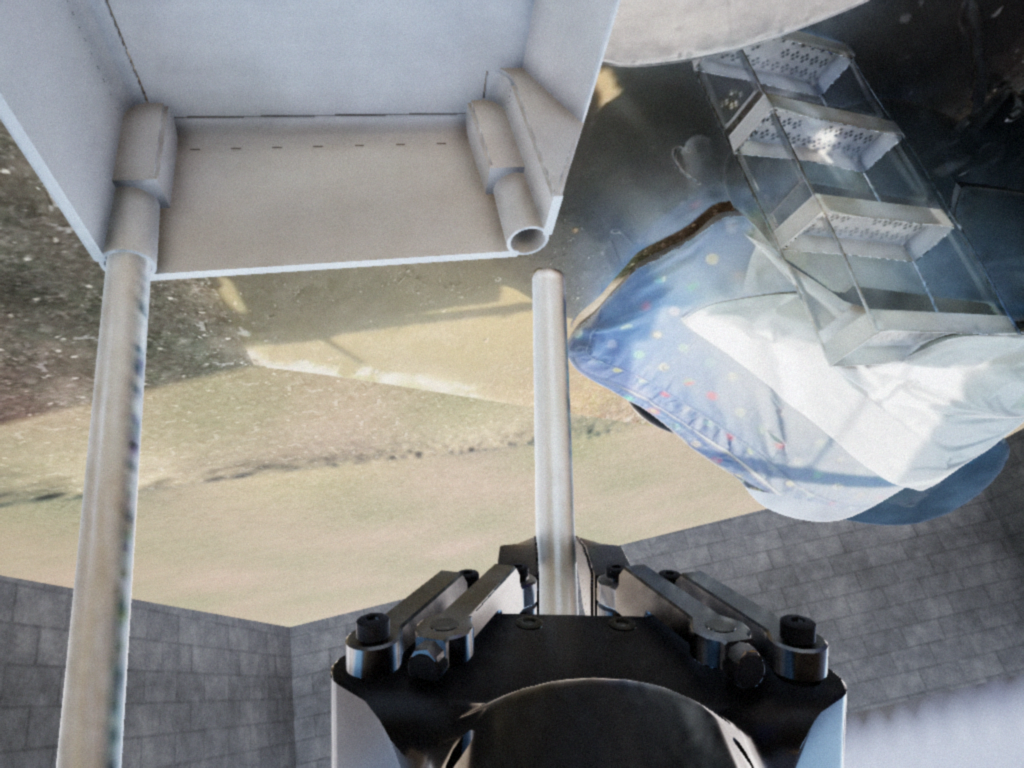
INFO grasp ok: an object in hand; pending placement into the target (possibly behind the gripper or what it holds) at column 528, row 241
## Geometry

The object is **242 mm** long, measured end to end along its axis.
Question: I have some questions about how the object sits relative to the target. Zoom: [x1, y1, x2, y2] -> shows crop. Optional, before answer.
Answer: [450, 180, 650, 380]
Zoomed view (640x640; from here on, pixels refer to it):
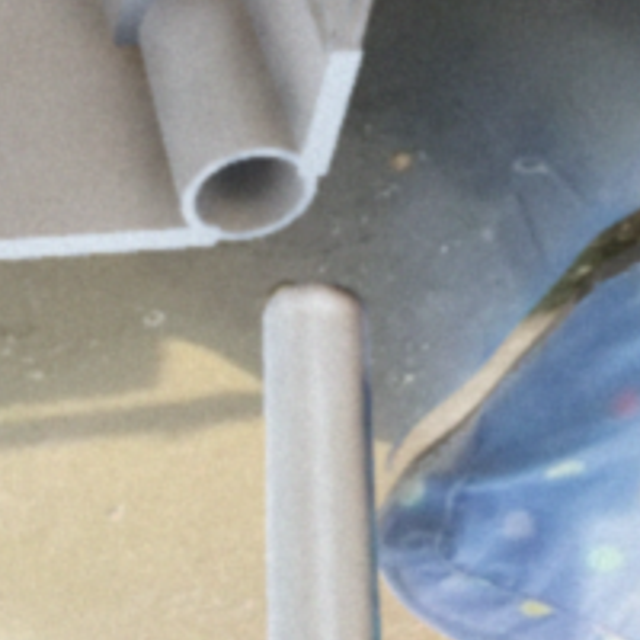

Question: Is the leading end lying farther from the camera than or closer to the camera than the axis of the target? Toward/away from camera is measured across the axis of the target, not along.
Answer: Farther

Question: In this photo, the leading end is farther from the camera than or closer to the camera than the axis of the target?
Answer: Farther
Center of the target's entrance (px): (249, 195)
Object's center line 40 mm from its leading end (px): (322, 570)

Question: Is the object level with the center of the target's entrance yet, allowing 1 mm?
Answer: No
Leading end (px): (315, 312)

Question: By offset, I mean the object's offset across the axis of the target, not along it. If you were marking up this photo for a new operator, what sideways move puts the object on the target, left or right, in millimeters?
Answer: Left, 4.3 mm
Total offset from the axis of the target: 17.1 mm
